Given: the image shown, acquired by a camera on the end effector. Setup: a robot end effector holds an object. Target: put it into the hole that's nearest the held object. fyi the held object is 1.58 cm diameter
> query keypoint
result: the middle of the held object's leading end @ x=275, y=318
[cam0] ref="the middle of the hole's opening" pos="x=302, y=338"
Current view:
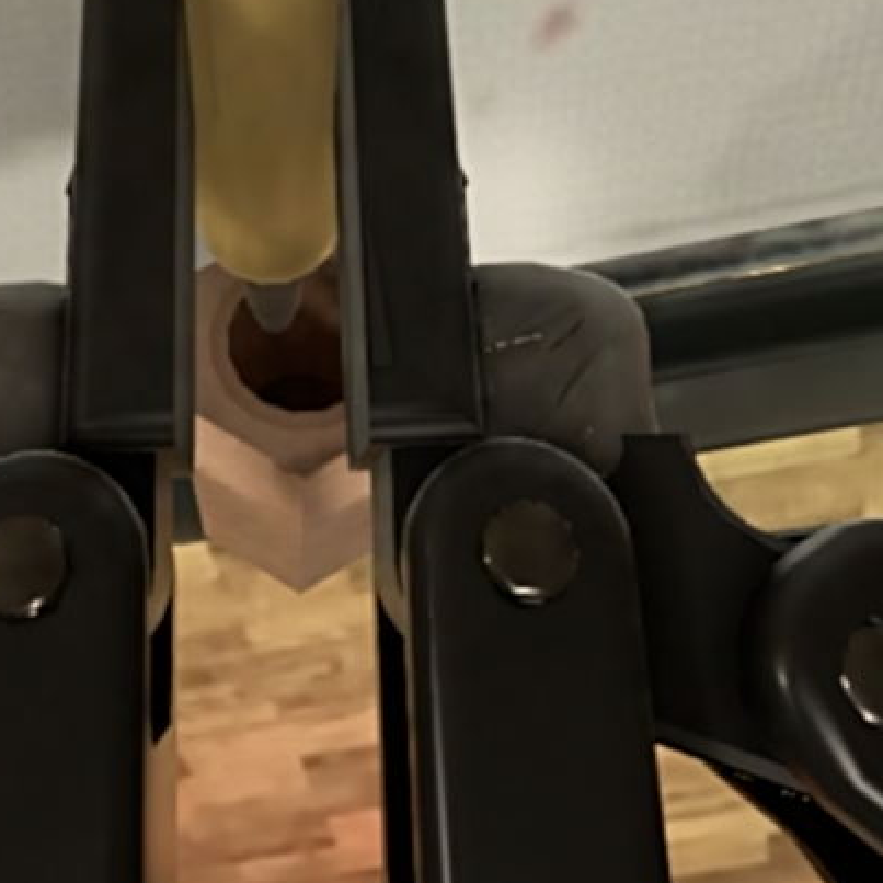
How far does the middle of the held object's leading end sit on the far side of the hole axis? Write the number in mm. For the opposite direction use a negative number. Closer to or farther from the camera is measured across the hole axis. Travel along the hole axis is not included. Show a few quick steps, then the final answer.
Leading end at x=275, y=318, hole at x=302, y=338
Gap along the axis ≈ 0.5 mm
Pushed straight in, it lands at x=275, y=320
Its miss has a component of 18.4 px farther from the camera
Scale that way ≈ 8.5 px/mm
Offset = 18.4 / 8.5 = 2.2 mm
=> 2.2
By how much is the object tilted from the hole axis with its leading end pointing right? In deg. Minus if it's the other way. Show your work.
Leading end at x=275, y=318
30 mm back along its center line: x=267, y=163
If it were straight, that would be at x=271, y=182
The difference has a component of 3.5 px left
At about 10.98 px/mm, that's 3.5 / 10.98 = 0.3 mm
Its tail end leans asin(0.3 / 30) = 1° that way, so its leading end points right
=> 1
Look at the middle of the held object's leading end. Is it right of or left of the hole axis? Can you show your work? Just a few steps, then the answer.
Leading end at x=275, y=318, hole at x=302, y=338
Gap along the axis ≈ 0.5 mm
Pushed straight in, it lands at x=275, y=320
Its miss has a component of 27.8 px left
Scale that way ≈ 9.05 px/mm
Offset = 27.8 / 9.05 = 3.1 mm
=> left
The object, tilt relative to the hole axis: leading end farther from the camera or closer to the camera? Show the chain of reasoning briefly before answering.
If it were straight, the object would be seen about 24° from end-on
It's seen about 28° from end-on
Its tail end leans 28 - 24 = 4° farther from the camera, so its leading end points closer to the camera
=> closer
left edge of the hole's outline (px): x=226, y=339
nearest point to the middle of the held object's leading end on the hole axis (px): x=302, y=336
